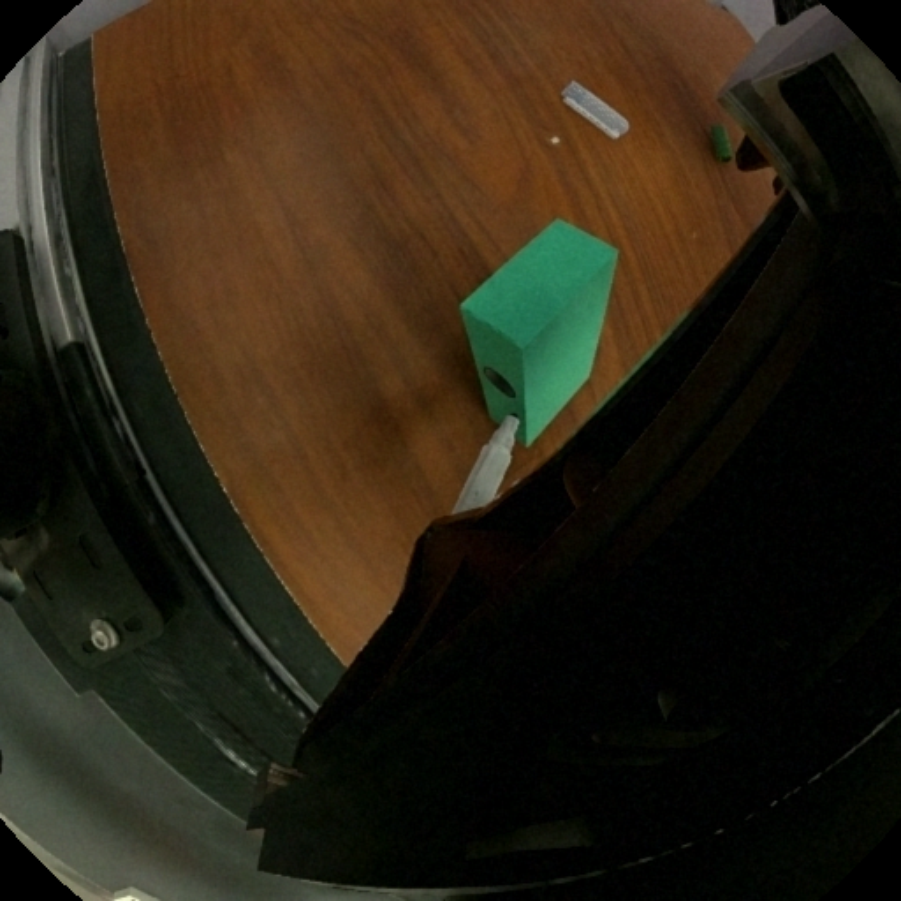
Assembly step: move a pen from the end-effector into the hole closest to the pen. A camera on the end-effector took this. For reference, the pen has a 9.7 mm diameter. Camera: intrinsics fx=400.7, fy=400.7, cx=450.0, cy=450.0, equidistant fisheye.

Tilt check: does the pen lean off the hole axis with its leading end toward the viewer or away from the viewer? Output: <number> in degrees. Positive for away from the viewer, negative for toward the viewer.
12
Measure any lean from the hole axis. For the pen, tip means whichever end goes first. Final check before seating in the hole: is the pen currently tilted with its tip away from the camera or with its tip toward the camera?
It is tilted with its tip 12° away from the camera.
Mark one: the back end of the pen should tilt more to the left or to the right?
left
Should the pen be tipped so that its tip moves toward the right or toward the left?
Its tip should move toward the right.
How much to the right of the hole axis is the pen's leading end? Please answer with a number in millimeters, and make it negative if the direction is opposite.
10.7
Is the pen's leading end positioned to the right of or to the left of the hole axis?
Right
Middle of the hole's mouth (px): (499, 382)
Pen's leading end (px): (515, 413)
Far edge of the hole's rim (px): (496, 387)
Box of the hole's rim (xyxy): [485, 368, 514, 396]
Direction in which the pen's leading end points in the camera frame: [0.43, -0.85, 0.29]
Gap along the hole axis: 2.4 mm
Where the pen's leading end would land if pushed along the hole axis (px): (519, 408)
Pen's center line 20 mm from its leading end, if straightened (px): (475, 457)
